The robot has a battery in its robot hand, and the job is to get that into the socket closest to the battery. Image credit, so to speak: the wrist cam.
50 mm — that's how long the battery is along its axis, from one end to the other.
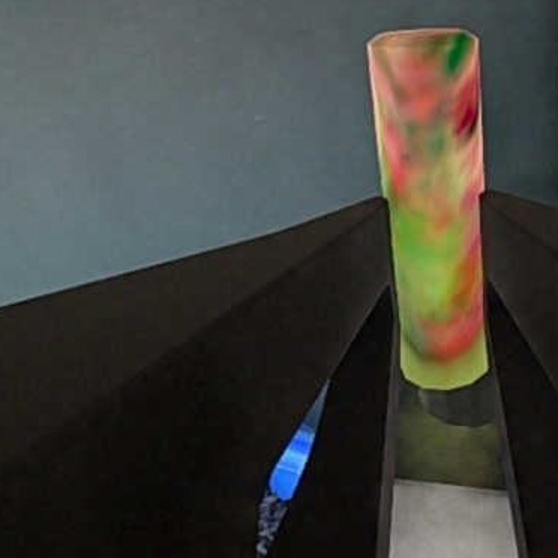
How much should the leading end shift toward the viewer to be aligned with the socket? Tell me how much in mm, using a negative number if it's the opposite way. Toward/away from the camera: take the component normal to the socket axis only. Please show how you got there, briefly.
Leading end at [446, 366], socket at [471, 388]
Gap along the axis ≈ 3.3 mm
Pushed straight in, it lands at [447, 383]
Its miss has a component of 6.9 px away from the viewer
Scale that way ≈ 4.36 px/mm
Offset = 6.9 / 4.36 = 1.6 mm
So: 1.6
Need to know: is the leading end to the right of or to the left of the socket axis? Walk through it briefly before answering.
Leading end at [446, 366], socket at [471, 388]
Gap along the axis ≈ 3.3 mm
Pushed straight in, it lands at [447, 383]
Its miss has a component of 23.6 px to the left
Scale that way ≈ 6.43 px/mm
Offset = 23.6 / 6.43 = 3.7 mm
So: Left
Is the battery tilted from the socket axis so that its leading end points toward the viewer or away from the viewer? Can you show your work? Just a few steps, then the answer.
Leading end at [446, 366]
50 mm back along its center line: [422, 32]
If it were straight, that would be at [422, 34]
The difference has a component of 2.8 px away from the viewer
At about 1.14 px/mm, that's 2.8 / 1.14 = 2.5 mm
Its back end leans asin(2.5 / 50) = 3° that way, so its leading end points toward the viewer
So: Toward
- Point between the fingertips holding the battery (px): [437, 234]
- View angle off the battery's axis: 54°
